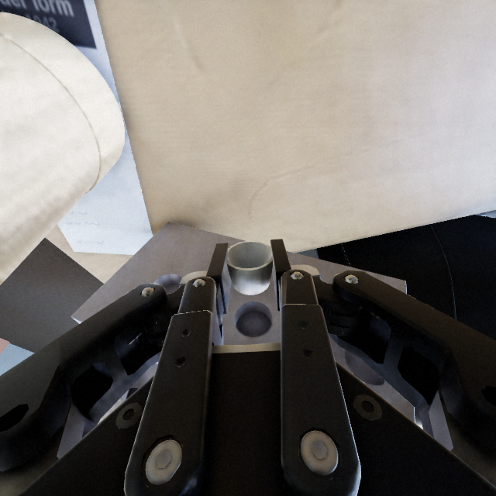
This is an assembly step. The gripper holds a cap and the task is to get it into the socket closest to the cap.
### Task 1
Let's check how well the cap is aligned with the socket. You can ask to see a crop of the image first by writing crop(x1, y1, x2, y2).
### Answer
crop(170, 240, 320, 390)
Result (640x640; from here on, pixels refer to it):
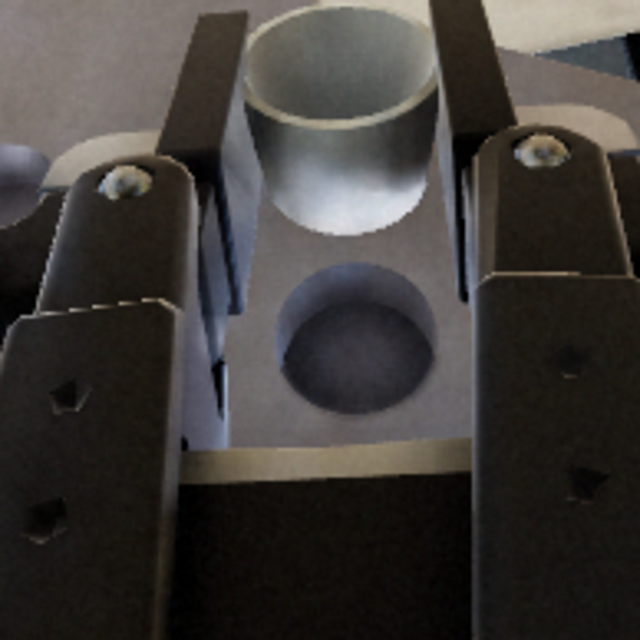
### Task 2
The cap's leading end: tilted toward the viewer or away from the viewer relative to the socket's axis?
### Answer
Toward
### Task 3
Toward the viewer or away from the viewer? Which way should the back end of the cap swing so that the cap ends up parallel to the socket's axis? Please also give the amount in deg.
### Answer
11 degrees toward
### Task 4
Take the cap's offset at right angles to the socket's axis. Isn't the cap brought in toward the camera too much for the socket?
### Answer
No
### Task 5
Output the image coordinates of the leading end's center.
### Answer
[347, 179]
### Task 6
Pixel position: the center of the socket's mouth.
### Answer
[355, 334]
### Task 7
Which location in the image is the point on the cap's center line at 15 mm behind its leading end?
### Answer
[341, 92]
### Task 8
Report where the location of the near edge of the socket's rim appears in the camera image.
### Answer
[361, 414]
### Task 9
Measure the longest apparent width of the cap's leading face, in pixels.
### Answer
160
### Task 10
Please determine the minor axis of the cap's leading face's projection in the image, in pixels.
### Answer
110
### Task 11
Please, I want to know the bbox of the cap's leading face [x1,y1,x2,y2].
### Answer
[268, 127, 428, 239]
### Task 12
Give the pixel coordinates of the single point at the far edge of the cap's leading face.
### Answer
[343, 128]
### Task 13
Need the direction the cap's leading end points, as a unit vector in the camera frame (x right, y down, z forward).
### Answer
[0.06, 0.82, 0.56]
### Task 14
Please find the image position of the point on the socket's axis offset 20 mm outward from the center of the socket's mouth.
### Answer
[349, 264]
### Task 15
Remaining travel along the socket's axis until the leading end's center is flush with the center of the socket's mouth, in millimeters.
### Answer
32 mm
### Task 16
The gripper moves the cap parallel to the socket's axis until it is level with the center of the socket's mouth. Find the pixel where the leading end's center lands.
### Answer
[356, 301]
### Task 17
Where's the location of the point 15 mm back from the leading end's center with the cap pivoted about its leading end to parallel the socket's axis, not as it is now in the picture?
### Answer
[342, 107]
